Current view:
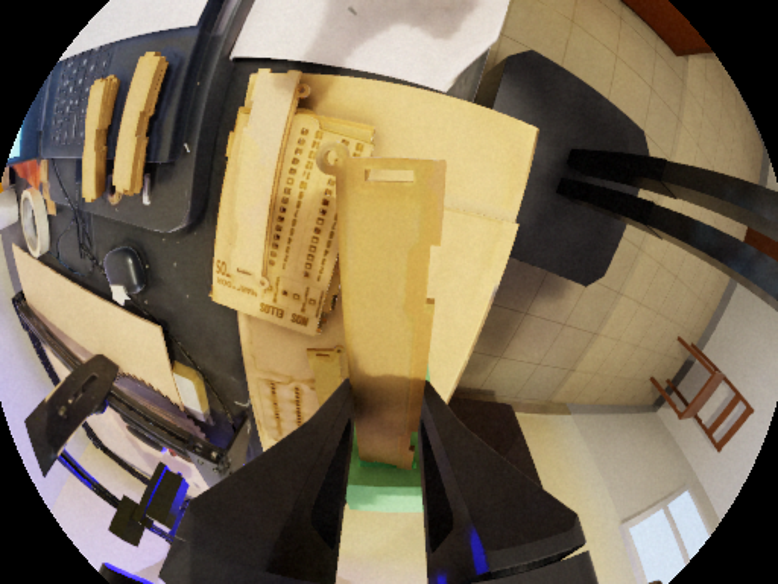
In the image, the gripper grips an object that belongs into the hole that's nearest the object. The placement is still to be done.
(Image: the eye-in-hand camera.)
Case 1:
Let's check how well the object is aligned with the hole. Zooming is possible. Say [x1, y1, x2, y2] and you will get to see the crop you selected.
[270, 310, 480, 520]
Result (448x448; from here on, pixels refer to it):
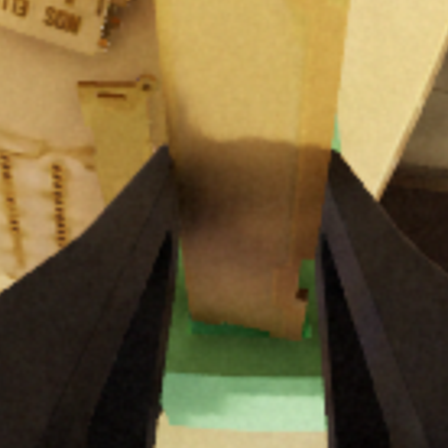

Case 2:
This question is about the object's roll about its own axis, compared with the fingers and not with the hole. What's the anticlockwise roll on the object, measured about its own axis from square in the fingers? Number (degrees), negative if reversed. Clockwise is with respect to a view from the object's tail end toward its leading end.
-12

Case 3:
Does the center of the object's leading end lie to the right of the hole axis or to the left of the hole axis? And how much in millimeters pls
0.6 mm left

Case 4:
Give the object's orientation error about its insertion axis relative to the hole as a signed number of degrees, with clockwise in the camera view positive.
11°

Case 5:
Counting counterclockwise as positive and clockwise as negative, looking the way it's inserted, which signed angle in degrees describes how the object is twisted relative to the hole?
-11°

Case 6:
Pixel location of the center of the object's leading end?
[245, 326]

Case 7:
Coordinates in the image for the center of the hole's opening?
[248, 326]

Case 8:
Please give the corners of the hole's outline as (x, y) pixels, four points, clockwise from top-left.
[187, 312], [310, 316], [310, 337], [185, 333]

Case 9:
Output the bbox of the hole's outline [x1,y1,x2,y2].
[185, 312, 310, 337]

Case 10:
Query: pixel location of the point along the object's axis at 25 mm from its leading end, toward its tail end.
[246, 272]

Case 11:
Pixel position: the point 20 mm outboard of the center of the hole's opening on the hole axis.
[248, 283]

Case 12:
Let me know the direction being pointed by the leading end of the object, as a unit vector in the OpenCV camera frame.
[-0.01, 0.88, 0.47]

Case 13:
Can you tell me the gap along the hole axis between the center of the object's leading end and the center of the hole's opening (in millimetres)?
0.7

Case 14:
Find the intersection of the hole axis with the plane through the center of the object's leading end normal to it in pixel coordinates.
[248, 324]

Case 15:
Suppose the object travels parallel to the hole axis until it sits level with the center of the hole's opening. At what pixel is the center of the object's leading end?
[245, 327]

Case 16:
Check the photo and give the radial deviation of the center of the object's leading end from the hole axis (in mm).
0.7
